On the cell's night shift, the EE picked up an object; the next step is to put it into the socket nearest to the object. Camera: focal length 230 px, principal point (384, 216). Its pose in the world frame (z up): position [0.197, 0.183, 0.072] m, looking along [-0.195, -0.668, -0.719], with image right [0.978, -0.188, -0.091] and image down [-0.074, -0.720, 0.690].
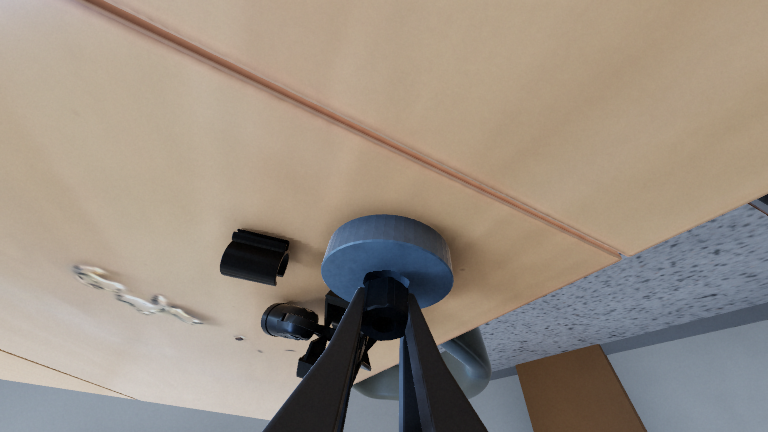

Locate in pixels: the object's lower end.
(385, 293)

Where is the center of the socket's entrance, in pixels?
(385, 283)

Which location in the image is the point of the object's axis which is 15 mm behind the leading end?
(383, 323)

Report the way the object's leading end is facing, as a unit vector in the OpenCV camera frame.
[0.04, -0.48, 0.88]

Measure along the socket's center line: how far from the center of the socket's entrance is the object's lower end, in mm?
7.5 mm

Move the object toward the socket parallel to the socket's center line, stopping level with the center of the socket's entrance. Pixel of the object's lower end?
(386, 278)

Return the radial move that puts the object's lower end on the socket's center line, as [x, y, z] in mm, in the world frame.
[-1.3, -4.4, 0.0]

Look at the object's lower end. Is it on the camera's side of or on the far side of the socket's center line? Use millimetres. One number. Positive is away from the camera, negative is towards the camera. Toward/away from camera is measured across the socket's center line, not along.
-4.6

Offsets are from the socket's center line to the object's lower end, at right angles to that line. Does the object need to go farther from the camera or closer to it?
Farther from the camera, by 4.6 mm.

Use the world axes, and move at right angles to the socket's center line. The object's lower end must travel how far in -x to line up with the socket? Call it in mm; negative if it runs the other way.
+1.3

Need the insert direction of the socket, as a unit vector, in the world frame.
[0.00, 0.00, -1.00]

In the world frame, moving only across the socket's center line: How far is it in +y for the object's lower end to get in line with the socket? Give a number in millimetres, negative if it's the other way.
-4.4

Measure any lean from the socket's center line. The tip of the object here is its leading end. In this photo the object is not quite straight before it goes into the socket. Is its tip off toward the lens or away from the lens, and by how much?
Away from the lens, 16°

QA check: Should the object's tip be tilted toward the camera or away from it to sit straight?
The tip should be tilted 16° toward the camera.

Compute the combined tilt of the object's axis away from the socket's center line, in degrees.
16°
